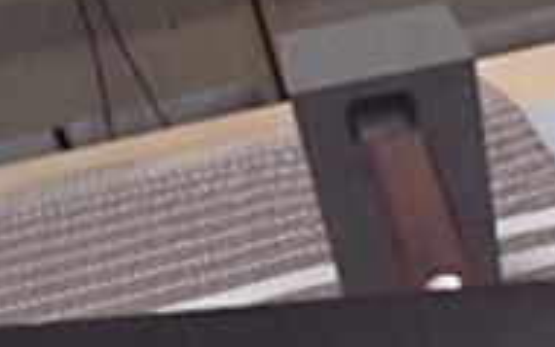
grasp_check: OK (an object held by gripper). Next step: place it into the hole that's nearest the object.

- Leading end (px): (395, 152)
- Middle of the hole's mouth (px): (383, 115)
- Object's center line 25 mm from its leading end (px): (414, 207)
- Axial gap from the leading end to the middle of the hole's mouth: 28.3 mm
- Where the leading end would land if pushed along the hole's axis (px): (377, 102)
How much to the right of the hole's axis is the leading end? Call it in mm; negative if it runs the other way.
0.0
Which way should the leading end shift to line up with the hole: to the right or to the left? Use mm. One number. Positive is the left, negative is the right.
0.0
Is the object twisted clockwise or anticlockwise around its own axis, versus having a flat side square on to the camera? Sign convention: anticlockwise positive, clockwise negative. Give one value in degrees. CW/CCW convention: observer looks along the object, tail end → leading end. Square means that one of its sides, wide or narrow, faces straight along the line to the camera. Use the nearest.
-6
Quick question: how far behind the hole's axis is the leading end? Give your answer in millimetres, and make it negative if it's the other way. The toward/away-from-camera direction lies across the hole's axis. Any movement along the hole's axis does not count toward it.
-4.1
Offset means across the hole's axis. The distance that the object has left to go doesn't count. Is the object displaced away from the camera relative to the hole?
No
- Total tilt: 1°
